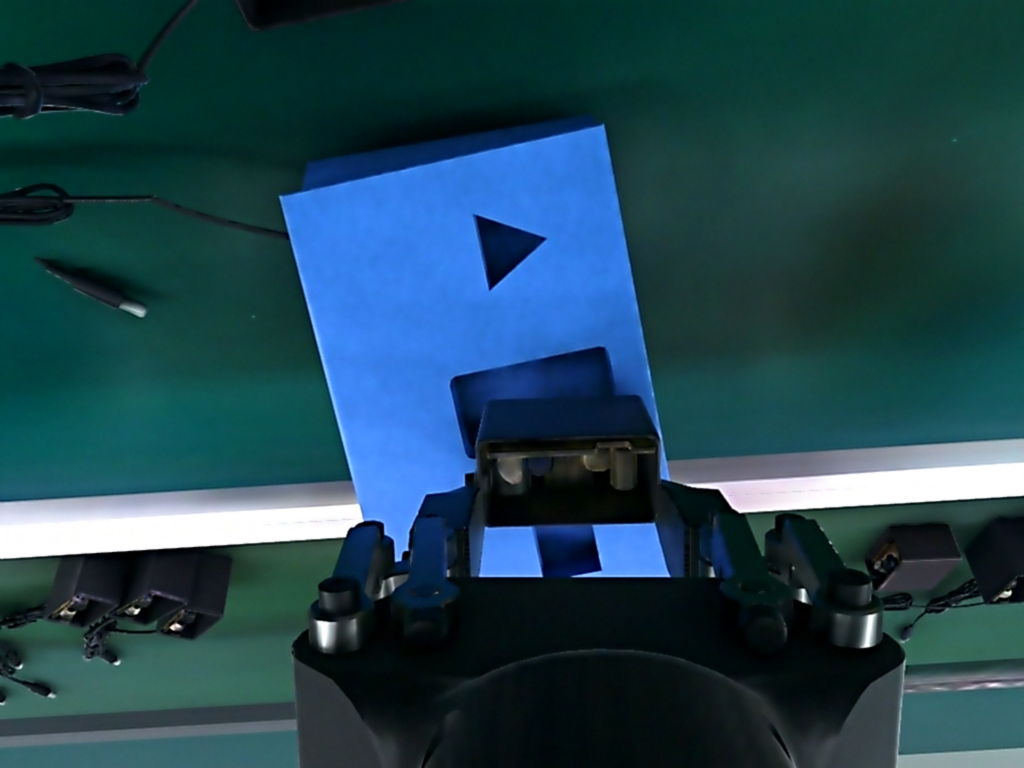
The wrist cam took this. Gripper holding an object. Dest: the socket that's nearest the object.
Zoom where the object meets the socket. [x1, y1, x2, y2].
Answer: [290, 160, 750, 620]
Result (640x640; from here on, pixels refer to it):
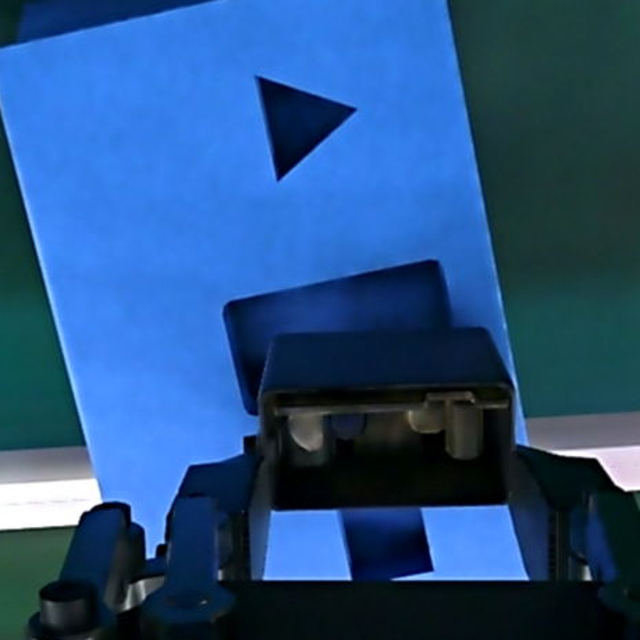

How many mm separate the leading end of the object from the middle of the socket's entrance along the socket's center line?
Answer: Hard to tell from nearly end-on: roughly 0 to 9 mm. A side view would settle it.
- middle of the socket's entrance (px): (342, 338)
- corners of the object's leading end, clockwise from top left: (270, 331), (491, 324), (491, 434), (275, 441)
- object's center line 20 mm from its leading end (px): (384, 413)
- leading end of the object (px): (381, 383)
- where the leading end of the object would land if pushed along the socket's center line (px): (381, 380)

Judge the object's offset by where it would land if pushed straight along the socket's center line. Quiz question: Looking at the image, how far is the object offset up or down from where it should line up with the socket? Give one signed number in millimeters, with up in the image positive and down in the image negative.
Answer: -9.8 mm

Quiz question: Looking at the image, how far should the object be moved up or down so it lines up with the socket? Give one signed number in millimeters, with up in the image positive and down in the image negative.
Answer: +9.8 mm

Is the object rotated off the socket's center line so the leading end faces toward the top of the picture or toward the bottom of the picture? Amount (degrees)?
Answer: 4° up

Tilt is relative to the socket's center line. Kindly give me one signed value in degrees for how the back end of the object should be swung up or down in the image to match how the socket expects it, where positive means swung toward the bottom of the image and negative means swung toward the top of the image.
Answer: -4°
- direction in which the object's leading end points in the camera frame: [0.03, -0.25, 0.97]
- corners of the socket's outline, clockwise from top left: (219, 303), (441, 256), (464, 374), (246, 418)

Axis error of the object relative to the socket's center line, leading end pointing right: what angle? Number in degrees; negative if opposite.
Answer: 1

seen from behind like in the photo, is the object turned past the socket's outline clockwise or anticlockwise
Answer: clockwise

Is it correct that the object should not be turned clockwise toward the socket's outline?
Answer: Yes
